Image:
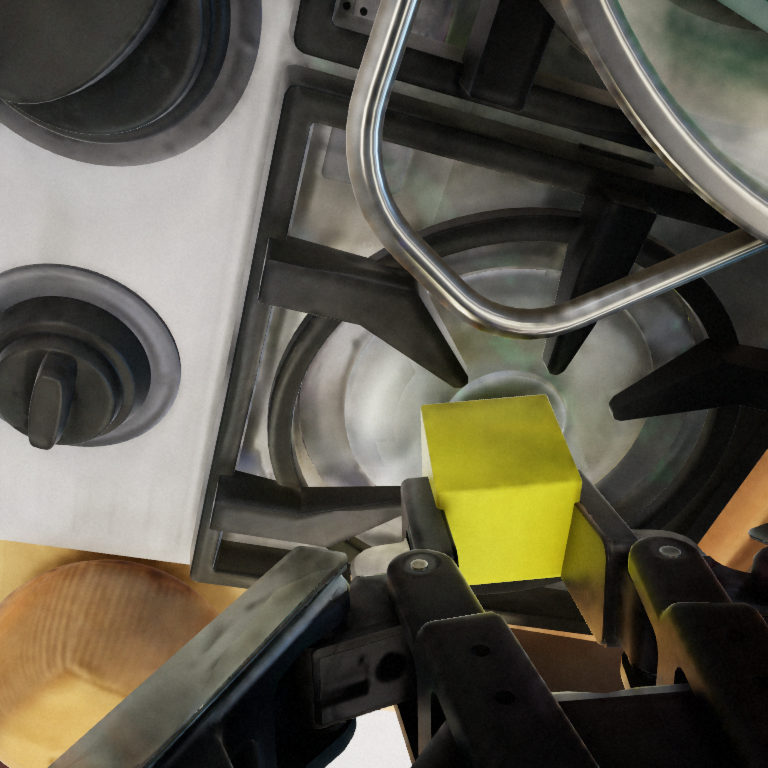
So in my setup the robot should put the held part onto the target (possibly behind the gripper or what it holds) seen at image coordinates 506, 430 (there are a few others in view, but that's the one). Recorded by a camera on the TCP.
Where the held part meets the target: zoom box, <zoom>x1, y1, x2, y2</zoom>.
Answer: <zoom>350, 320, 650, 620</zoom>
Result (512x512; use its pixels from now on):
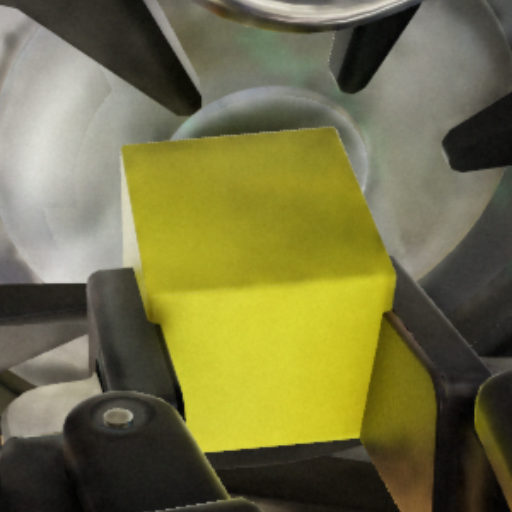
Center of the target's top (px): [266, 189]
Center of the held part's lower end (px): [225, 215]
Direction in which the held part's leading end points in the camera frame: [-0.07, -0.59, 0.80]
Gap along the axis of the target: 5 mm
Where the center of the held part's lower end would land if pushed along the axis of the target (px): [218, 191]
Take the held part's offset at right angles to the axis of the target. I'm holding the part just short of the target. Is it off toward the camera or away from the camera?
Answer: It's off toward the camera.
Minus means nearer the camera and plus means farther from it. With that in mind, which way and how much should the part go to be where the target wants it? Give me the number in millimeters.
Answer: +2 mm
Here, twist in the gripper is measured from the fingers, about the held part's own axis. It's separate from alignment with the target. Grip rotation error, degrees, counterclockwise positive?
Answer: +3°
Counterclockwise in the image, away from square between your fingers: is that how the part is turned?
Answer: Yes
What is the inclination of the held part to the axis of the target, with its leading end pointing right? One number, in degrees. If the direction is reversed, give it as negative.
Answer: 0
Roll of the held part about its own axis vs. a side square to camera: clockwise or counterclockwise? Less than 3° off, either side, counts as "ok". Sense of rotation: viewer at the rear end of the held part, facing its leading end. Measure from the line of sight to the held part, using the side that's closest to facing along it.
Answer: Clockwise
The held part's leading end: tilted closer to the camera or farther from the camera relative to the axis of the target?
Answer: Closer
